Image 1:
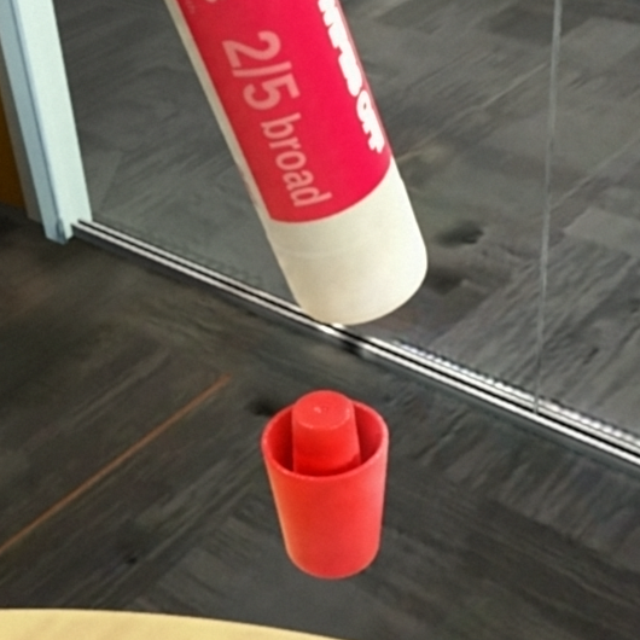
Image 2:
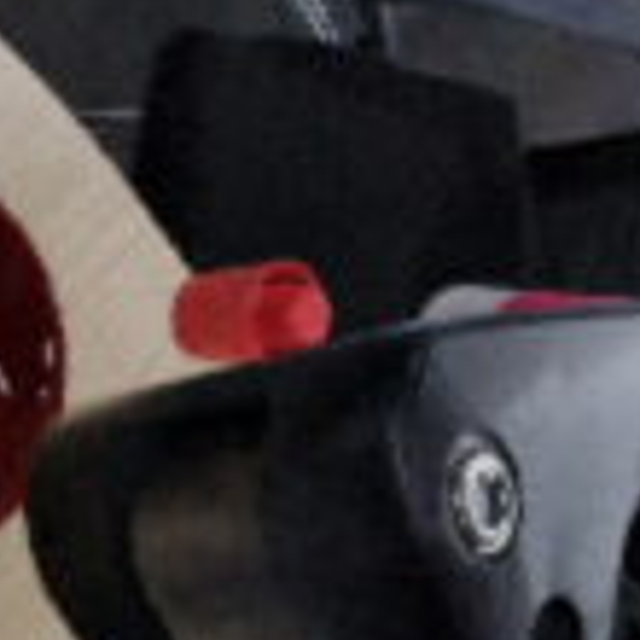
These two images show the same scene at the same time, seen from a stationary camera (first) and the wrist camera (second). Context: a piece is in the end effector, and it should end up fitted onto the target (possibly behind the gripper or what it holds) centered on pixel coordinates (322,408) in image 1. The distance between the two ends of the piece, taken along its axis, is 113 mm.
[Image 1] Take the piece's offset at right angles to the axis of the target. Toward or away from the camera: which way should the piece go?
Away from the camera

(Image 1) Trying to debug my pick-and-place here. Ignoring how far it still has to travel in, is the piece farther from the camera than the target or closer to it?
Closer

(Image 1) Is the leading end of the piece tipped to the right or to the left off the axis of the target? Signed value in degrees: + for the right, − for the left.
14.9

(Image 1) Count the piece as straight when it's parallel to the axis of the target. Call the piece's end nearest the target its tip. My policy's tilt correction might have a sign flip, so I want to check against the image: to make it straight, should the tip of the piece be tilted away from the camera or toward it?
The tip should be tilted toward the camera.

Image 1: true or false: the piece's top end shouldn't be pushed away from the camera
false

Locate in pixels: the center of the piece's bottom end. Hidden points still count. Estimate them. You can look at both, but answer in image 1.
(361, 278)

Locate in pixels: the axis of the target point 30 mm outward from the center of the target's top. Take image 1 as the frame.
(309, 233)

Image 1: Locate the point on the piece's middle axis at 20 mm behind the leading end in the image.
(314, 158)

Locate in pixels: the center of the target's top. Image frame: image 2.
(312, 314)

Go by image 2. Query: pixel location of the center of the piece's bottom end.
(456, 343)

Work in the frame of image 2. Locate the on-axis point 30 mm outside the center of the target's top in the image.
(456, 306)

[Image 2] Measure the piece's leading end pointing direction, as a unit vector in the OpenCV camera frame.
[-0.68, -0.10, 0.72]

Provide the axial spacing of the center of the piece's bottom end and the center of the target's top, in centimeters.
2.6

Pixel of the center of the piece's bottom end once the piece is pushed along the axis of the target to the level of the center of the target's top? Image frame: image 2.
(336, 347)

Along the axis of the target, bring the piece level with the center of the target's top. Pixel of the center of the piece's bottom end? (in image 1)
(367, 427)

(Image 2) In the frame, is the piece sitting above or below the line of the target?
Below

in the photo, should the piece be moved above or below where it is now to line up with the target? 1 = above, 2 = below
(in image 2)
1
